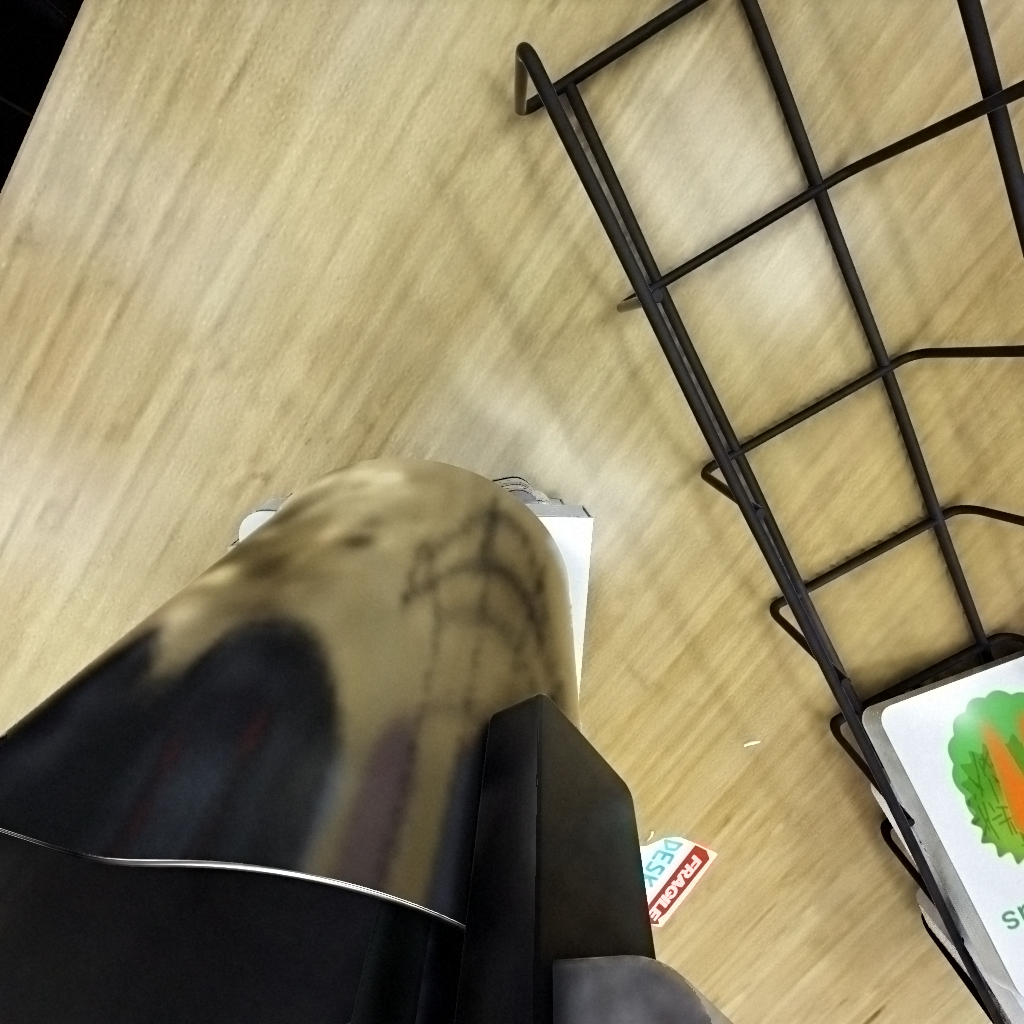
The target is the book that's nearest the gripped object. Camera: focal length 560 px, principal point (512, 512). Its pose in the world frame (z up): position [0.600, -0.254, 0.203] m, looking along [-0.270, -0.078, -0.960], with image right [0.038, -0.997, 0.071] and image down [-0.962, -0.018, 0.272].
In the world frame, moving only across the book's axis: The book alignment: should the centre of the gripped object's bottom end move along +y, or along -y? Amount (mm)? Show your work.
Move right ≈ 5.6 mm, along [-0.16, -0.99, 0.00]
Move farther from the camera ≈ 30.0 mm, along [-0.99, 0.16, 0.00]
y: 5.6 × -0.99 + 30.0 × 0.16 = -0.7 mm
=> -y, 0.7 mm
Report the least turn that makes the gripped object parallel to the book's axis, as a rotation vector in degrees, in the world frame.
[6, 9, 0]
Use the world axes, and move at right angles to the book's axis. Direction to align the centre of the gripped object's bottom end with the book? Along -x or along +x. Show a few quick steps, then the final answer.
Move right ≈ 5.6 mm, along [-0.16, -0.99, 0.00]
Move farther from the camera ≈ 30.0 mm, along [-0.99, 0.16, 0.00]
x: 5.6 × -0.16 + 30.0 × -0.99 = -30.6 mm
=> -x
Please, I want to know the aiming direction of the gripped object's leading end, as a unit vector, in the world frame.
[0.16, -0.10, -0.98]
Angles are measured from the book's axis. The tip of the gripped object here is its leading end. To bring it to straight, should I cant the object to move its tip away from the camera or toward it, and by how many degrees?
Tip away from the camera, 10°
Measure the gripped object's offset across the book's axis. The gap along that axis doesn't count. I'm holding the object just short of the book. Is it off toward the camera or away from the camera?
It's off toward the camera.
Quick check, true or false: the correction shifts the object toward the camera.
False
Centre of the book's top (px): (421, 688)
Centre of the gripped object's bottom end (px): (413, 604)
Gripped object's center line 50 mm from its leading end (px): (351, 781)
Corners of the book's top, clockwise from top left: (235, 509), (595, 515), (570, 831), (267, 840)
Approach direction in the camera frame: [-0.07, -0.27, 0.96]
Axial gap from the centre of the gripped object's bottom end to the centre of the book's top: 11.4 mm
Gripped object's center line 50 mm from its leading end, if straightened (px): (382, 743)
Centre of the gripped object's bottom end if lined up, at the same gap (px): (417, 714)
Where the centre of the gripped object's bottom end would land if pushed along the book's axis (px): (417, 585)
